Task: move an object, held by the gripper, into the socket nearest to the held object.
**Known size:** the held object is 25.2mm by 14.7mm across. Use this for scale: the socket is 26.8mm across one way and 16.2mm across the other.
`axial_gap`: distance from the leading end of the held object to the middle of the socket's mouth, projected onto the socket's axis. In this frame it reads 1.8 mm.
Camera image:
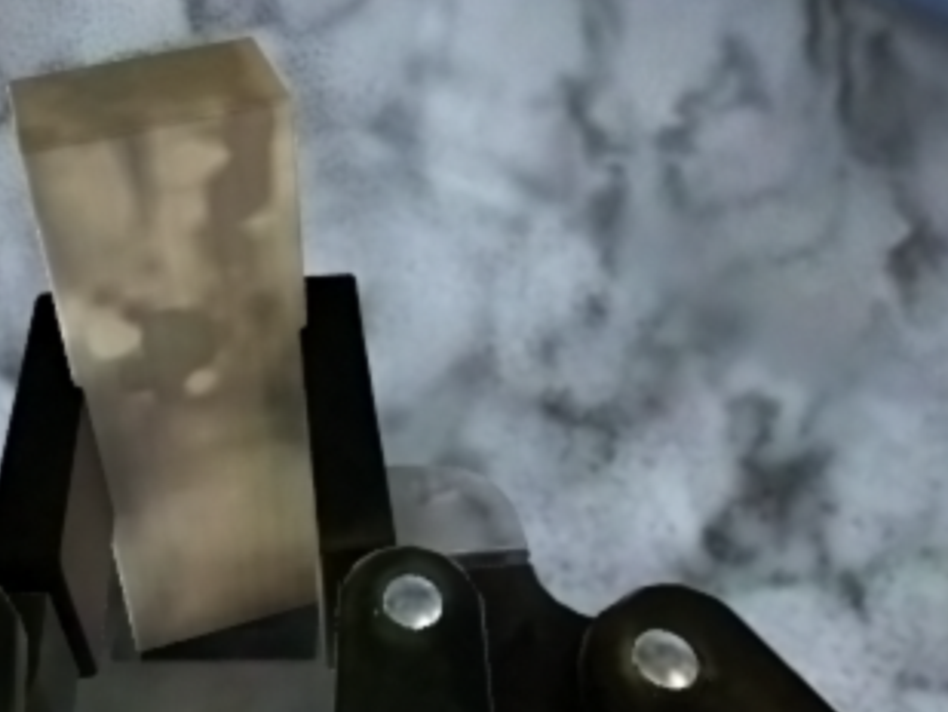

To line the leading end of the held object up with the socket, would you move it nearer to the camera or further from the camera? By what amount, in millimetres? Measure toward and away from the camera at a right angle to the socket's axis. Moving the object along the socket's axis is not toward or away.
Nearer, 2.9 mm
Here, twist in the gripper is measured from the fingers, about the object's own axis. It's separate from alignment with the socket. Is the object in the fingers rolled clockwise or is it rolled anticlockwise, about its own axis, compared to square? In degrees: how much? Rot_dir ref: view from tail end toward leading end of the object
Anticlockwise, 14°
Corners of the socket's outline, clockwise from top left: [131, 564], [319, 561], [316, 660], [109, 661]
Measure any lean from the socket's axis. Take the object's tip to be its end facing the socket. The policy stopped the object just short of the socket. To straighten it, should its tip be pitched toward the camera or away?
Its tip should be pitched toward the camera.
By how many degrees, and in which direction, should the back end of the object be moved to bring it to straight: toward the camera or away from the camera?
5°, away from the camera
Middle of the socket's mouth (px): [218, 609]
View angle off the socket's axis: 41°
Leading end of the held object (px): [220, 582]
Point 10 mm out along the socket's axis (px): [209, 557]
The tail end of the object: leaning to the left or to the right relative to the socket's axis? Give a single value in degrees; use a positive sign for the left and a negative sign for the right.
-1
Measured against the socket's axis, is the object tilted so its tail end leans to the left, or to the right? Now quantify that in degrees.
Right, 1°
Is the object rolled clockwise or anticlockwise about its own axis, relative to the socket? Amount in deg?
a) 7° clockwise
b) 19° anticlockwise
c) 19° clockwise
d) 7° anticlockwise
b
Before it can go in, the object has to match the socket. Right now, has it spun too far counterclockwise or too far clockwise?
counterclockwise
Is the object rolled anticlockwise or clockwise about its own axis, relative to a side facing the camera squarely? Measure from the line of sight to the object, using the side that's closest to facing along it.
Anticlockwise
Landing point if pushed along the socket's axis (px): [221, 592]
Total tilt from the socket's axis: 5°
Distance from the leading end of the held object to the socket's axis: 3.0 mm
